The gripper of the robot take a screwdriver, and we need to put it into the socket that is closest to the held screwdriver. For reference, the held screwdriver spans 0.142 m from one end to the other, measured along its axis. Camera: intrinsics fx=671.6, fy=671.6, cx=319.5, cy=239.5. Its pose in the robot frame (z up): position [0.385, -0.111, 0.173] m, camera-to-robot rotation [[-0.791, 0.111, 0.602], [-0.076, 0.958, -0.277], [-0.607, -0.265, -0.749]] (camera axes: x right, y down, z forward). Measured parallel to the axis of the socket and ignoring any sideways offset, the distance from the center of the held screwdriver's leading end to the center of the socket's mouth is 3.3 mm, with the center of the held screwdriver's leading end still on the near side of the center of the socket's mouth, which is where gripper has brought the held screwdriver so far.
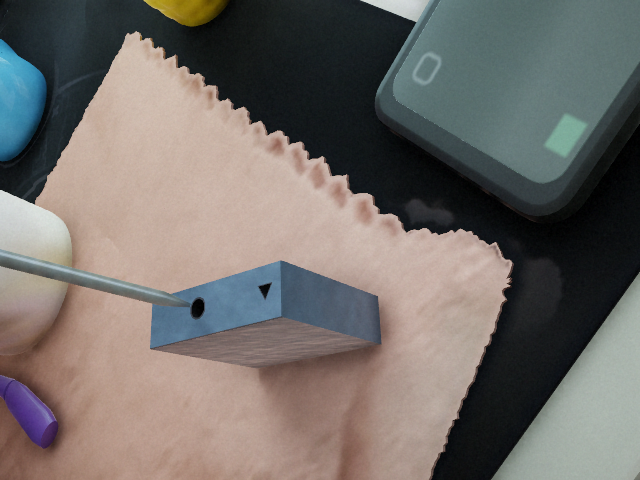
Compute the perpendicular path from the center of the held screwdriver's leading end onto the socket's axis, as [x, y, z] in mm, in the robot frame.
[0.3, 0.2, 0.0]

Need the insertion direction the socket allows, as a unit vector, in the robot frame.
[0.00, 0.00, -1.00]

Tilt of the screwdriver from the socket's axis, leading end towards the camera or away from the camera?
Towards

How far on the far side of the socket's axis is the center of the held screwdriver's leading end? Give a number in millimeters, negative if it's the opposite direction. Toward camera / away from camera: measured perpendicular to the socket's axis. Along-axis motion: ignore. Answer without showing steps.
-0.3

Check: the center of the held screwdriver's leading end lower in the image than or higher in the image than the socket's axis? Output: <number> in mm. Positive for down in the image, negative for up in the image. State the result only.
-0.3

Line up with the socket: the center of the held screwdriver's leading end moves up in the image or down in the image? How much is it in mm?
Down, 0.3 mm

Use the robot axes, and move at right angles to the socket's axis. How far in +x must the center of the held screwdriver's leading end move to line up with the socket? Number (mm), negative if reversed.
0.3
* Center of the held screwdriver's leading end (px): x=189, y=305
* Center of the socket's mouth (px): x=197, y=308
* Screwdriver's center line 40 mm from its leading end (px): x=38, y=269
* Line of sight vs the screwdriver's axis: 70°
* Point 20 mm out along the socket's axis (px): x=139, y=293
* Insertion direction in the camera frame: [0.61, 0.27, 0.75]
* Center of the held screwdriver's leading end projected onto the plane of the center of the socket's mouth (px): x=198, y=307
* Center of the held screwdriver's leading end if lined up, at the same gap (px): x=188, y=306
